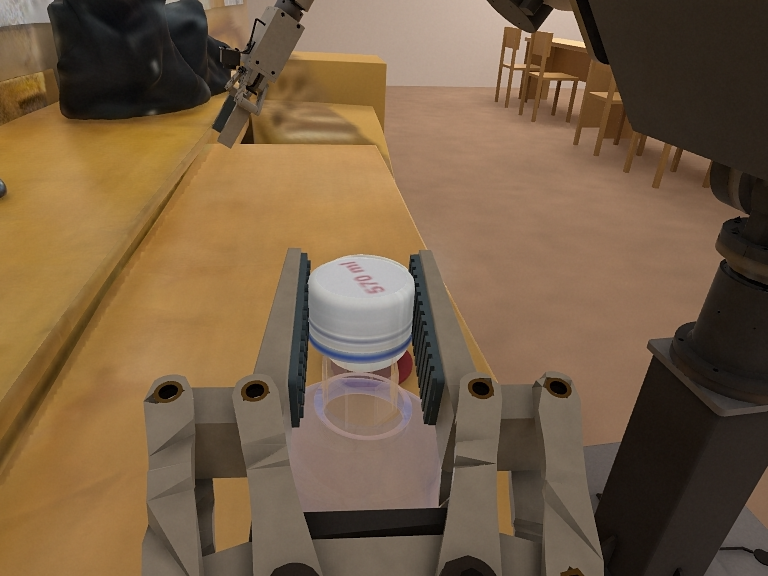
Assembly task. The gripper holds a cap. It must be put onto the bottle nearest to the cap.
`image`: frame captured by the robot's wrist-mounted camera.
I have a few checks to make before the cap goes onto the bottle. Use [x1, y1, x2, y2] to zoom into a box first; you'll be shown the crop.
[270, 210, 490, 430]
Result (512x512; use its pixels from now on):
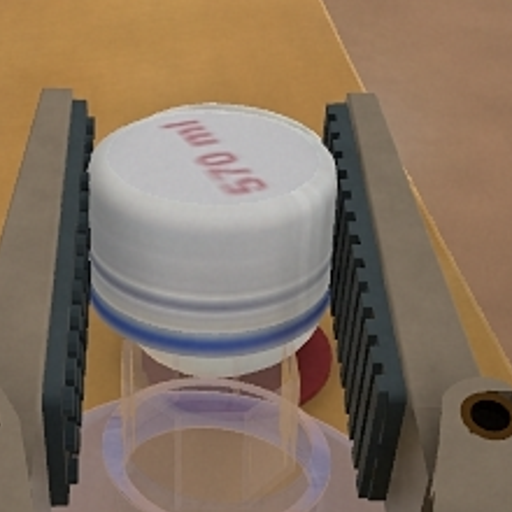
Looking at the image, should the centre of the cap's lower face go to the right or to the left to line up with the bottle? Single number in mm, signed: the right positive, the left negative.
0
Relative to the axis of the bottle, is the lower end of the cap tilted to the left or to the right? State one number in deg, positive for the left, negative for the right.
+1
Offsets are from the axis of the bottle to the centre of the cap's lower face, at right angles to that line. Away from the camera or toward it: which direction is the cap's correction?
Away from the camera.
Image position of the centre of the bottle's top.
x=208, y=360
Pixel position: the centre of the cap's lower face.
x=210, y=288
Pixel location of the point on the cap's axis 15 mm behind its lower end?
x=212, y=194
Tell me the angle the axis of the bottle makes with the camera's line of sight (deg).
52
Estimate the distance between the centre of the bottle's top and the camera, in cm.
18.0 cm
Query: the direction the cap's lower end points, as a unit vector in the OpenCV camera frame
[-0.04, 0.89, 0.45]
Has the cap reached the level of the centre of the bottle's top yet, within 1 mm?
no
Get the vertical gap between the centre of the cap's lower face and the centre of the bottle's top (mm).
17
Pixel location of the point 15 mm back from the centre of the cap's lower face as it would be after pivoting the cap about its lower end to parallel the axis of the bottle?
x=211, y=196
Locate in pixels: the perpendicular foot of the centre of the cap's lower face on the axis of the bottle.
x=209, y=269
